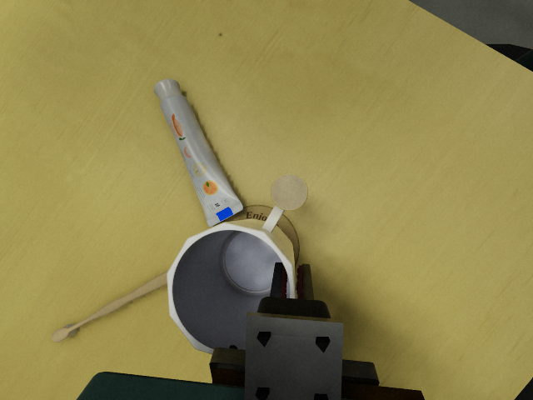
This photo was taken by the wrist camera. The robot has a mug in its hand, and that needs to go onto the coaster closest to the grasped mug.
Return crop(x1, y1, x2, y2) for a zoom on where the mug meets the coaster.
crop(150, 160, 350, 360)
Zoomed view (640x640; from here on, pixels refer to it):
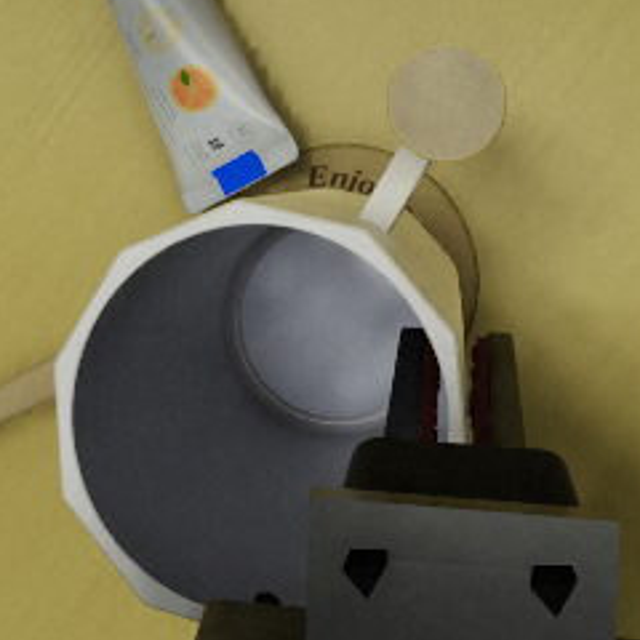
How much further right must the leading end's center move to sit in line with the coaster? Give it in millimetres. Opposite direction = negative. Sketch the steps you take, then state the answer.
Leading end at [337, 315], coaster at [341, 279]
Gap along the axis ≈ 24.5 mm
Pushed straight on, it lands at [349, 301]
Its miss has a component of 8.0 px right
Scale that way ≈ 2.72 px/mm
Offset = 8.0 / 2.72 = 2.9 mm
Final answer: -2.9
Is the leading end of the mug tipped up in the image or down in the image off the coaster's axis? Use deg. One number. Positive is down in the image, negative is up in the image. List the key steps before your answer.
Leading end at [337, 315]
50 mm back along its center line: [308, 351]
If it were straight, that would be at [306, 353]
The difference has a component of 2.7 px up in the image
At about 3.81 px/mm, that's 2.7 / 3.81 = 0.7 mm
Its tail end leans asin(0.7 / 50) = 1° that way, so its leading end points down in the image
Final answer: 1
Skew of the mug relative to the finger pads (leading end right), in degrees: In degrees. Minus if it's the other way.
0
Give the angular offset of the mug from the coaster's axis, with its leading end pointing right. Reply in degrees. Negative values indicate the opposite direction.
-1
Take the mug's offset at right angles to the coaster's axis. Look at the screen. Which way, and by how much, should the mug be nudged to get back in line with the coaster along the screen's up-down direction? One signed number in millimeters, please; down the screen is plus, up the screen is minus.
-7.9 mm
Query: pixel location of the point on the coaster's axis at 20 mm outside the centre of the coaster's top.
[331, 289]
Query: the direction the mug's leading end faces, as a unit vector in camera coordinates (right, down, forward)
[0.11, 0.06, 0.99]
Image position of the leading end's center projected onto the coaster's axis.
[329, 291]
